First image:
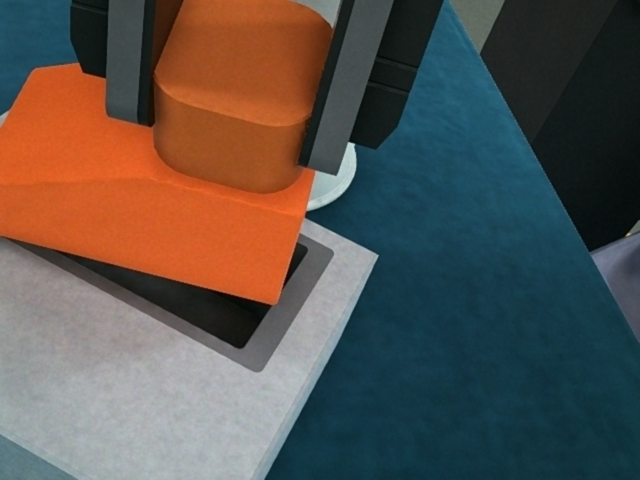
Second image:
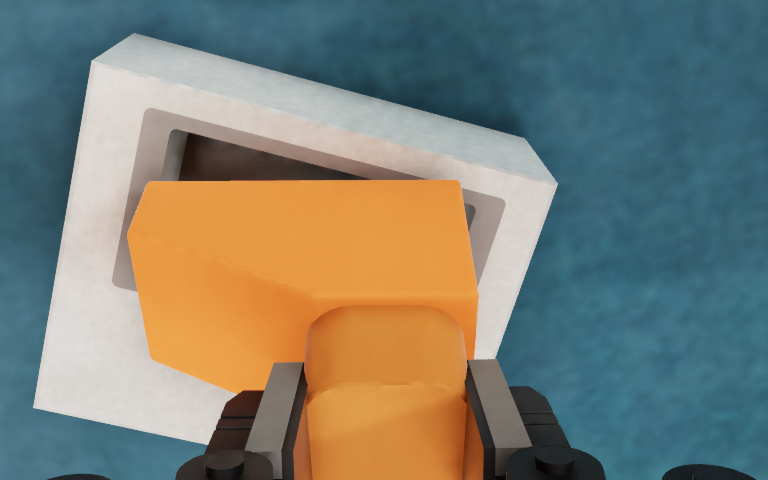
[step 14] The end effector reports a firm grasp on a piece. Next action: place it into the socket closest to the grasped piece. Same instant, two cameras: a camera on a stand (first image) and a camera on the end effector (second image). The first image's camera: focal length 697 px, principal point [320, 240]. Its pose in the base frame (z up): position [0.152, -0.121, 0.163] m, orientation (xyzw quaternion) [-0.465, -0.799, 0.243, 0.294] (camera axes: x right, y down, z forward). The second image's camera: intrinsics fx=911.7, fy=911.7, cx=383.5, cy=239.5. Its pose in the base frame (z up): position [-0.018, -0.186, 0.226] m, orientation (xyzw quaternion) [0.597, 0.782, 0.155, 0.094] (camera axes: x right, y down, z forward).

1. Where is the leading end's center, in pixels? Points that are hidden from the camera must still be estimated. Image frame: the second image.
[307, 245]
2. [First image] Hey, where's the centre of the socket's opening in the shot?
[152, 229]
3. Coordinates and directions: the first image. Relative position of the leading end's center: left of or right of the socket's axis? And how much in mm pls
Right, 0.6 mm
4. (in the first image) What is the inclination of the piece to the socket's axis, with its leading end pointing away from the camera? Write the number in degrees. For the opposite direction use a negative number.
13
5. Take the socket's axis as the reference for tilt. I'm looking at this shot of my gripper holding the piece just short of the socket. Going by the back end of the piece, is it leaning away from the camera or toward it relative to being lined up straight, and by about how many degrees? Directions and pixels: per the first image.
Toward the camera, 13°
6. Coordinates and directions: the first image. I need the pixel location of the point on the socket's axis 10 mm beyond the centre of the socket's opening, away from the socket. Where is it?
[155, 199]
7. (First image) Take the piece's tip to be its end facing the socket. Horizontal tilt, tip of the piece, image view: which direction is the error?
Right
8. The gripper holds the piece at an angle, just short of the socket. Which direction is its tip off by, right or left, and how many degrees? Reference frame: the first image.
Right, 4 degrees
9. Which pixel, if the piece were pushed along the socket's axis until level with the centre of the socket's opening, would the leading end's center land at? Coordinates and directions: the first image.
[155, 225]
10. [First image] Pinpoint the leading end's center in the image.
[157, 210]
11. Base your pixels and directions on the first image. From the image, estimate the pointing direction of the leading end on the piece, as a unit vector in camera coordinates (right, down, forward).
[-0.18, 0.49, 0.86]
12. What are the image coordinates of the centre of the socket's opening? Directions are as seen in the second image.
[307, 243]
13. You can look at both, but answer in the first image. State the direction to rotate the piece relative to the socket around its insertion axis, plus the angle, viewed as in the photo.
clockwise, 16°
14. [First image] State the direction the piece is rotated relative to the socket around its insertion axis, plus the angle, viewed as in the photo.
counterclockwise, 16°
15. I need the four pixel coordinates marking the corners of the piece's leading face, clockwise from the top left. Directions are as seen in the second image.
[145, 180], [461, 178], [453, 303], [166, 305]
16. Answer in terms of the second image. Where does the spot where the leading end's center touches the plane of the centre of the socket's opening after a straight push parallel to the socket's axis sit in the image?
[308, 236]
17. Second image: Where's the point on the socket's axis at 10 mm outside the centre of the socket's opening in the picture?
[305, 260]
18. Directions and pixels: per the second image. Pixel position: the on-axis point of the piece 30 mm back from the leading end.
[298, 337]
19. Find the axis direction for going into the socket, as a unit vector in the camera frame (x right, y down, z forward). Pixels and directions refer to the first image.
[-0.24, 0.66, 0.71]
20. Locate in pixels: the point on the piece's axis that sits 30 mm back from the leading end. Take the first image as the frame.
[154, 128]
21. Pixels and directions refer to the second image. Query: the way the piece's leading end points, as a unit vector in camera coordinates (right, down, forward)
[-0.01, -0.56, 0.83]
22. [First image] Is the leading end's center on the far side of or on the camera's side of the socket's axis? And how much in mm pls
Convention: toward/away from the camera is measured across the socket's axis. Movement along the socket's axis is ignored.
Far side, 1.5 mm
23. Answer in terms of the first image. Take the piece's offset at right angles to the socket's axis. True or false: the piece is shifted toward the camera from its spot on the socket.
False
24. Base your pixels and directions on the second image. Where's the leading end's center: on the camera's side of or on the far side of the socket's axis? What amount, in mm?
Camera's side, 1.6 mm
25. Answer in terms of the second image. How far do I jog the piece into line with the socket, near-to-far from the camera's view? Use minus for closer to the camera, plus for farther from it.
+1.6 mm
